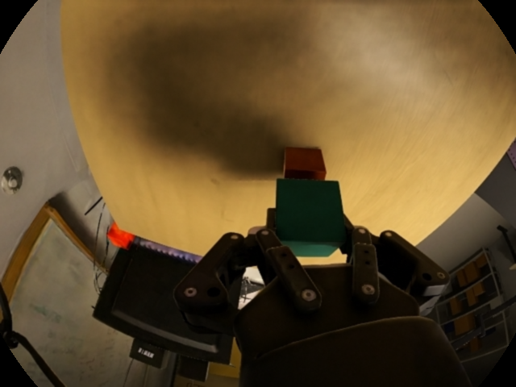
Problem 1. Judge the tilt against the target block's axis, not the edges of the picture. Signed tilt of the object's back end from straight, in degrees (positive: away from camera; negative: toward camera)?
+14°

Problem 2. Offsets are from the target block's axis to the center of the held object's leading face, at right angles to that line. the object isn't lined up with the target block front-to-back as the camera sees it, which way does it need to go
back, away from the camera
